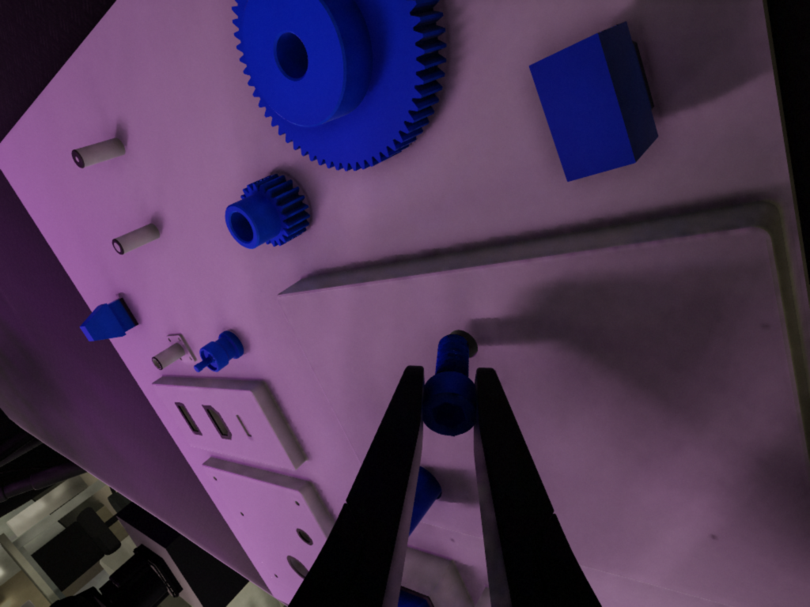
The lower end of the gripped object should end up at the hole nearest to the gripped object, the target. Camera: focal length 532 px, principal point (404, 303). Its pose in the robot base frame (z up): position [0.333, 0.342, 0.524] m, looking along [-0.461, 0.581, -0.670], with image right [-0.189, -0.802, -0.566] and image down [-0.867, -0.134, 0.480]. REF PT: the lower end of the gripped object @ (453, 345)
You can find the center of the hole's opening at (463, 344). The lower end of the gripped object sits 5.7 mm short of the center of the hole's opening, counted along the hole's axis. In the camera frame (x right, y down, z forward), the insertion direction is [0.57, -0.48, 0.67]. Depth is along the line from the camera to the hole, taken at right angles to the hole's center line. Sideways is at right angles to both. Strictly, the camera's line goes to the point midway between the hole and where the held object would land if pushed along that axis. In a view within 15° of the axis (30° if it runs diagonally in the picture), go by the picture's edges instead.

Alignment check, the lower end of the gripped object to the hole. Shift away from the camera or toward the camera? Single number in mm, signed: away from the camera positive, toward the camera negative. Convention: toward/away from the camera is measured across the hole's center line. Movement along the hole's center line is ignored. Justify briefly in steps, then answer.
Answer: Leading end at (453, 345), hole at (463, 344)
Gap along the axis ≈ 5.7 mm
Pushed straight in, it lands at (463, 334)
Its miss has a component of 7.4 px toward the camera
Scale that way ≈ 2.49 px/mm
Offset = 7.4 / 2.49 = 3.0 mm
Final answer: 3.0

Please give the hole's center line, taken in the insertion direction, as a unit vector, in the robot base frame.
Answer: [0.00, 0.00, -1.00]

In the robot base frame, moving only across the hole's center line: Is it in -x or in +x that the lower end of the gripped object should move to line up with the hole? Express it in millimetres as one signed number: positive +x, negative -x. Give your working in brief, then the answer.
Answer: Move right ≈ 1.6 mm, along [-0.67, -0.75, 0.00]
Move away from the camera ≈ 3.0 mm, along [-0.75, 0.67, 0.00]
x: 1.6 × -0.67 + 3.0 × -0.75 = -3.3 mm
Final answer: -3.3

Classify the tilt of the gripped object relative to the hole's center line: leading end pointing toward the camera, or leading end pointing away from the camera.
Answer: Away
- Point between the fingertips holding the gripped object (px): (444, 375)
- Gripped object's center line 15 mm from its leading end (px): (450, 379)
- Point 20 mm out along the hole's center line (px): (424, 385)
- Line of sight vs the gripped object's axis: 34°
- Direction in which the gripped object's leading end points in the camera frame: [0.13, -0.49, 0.86]
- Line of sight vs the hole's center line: 46°
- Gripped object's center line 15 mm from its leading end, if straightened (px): (423, 377)
